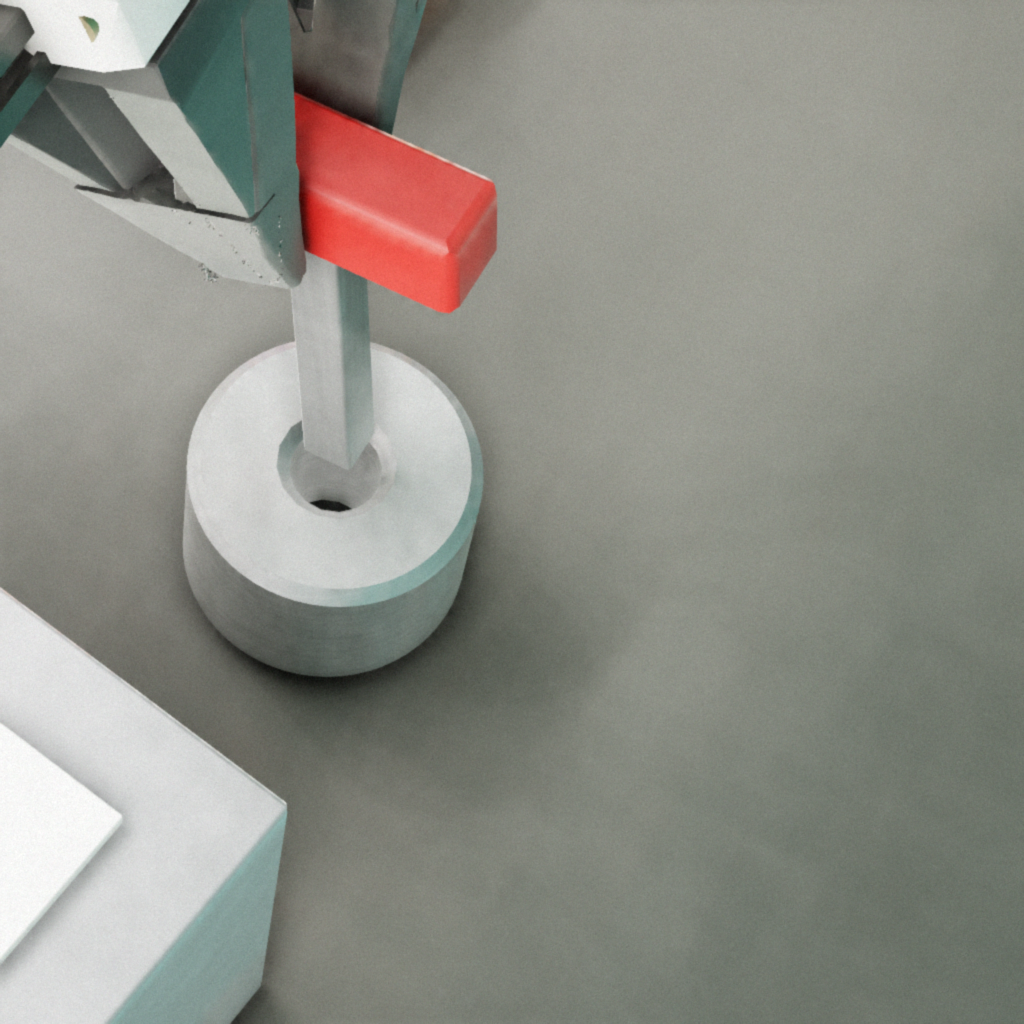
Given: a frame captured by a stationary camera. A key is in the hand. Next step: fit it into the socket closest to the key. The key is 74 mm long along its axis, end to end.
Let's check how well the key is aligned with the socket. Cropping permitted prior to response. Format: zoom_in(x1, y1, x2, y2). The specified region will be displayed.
zoom_in(260, 300, 500, 540)
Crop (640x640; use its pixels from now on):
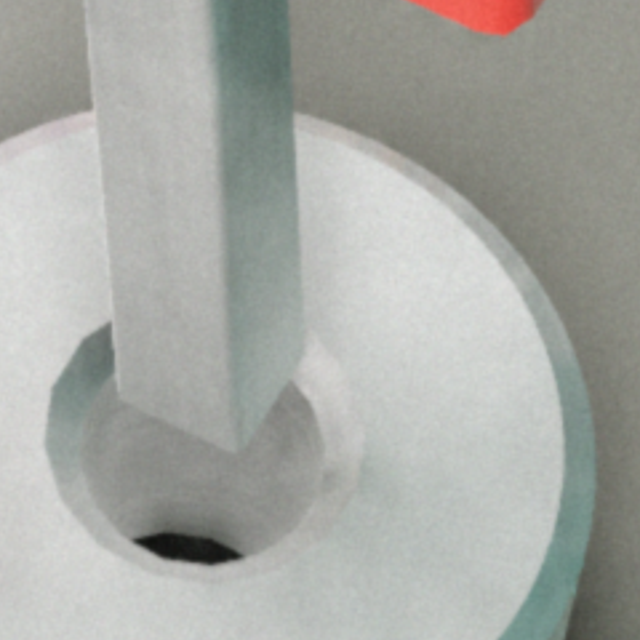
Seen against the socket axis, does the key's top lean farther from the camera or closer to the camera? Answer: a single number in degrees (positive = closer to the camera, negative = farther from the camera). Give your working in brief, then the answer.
If it were straight, the key would be seen about 26° from end-on
It's seen about 31° from end-on
Its top leans 31 - 26 = 5° farther from the camera, so its leading end points closer to the camera
=> -5
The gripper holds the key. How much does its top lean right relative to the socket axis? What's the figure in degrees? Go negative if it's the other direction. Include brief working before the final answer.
Leading end at [211, 376]
30 mm back along its center line: [192, 82]
If it were straight, that would be at [248, 129]
The difference has a component of 63.1 px left
At about 19.27 px/mm, that's 63.1 / 19.27 = 3.3 mm
Its top leans asin(3.3 / 30) = 6° that way, so its leading end points right
=> -6
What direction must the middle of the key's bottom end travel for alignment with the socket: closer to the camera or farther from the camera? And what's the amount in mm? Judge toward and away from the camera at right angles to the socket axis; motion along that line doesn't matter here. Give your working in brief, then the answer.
Leading end at [211, 376], socket at [204, 437]
Gap along the axis ≈ 4.6 mm
Pushed straight in, it lands at [206, 411]
Its miss has a component of 25.7 px farther from the camera
Scale that way ≈ 16.33 px/mm
Offset = 25.7 / 16.33 = 1.6 mm
=> Closer, 1.6 mm
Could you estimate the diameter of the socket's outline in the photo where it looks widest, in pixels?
296 px
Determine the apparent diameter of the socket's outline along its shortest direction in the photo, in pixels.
266 px
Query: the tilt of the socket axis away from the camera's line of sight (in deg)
25 degrees
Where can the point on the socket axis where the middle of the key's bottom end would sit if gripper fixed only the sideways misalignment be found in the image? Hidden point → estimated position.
[210, 402]
